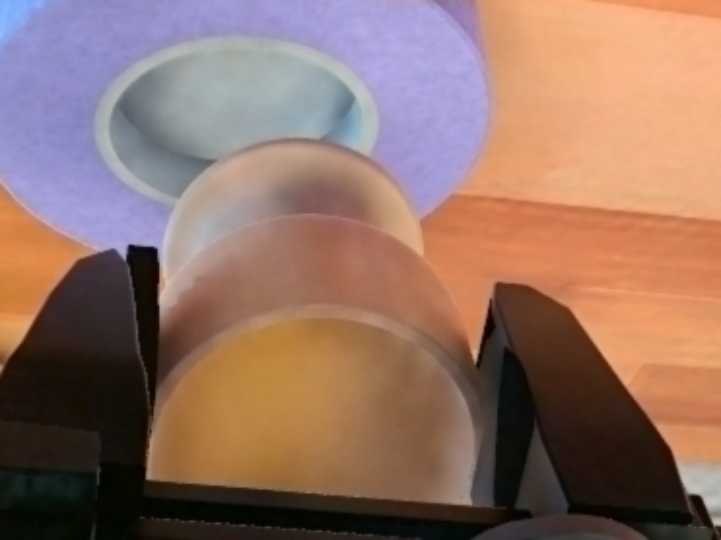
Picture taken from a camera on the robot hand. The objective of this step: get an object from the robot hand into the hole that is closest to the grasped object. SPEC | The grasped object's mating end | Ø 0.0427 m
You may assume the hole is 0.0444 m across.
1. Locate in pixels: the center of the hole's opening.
[237, 131]
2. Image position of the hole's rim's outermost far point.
[241, 206]
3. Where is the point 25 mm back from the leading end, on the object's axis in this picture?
[301, 335]
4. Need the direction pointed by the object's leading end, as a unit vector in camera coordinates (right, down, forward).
[-0.08, -0.37, 0.93]
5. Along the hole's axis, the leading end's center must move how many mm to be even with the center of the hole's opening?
26.4 mm
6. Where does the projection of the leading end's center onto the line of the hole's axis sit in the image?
[239, 256]
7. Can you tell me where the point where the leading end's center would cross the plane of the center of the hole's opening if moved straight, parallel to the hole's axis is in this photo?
[287, 130]
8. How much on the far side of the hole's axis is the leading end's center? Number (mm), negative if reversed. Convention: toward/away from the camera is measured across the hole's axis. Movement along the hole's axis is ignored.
0.1
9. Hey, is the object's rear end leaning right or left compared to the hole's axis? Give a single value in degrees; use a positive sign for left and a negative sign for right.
-1
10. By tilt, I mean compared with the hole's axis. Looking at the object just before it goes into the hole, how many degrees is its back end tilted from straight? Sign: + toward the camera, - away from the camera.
+27°
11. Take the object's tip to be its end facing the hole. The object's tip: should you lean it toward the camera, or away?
toward
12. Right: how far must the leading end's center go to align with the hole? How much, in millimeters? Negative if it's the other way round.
-8.9
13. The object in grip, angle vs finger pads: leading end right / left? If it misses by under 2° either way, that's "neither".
neither
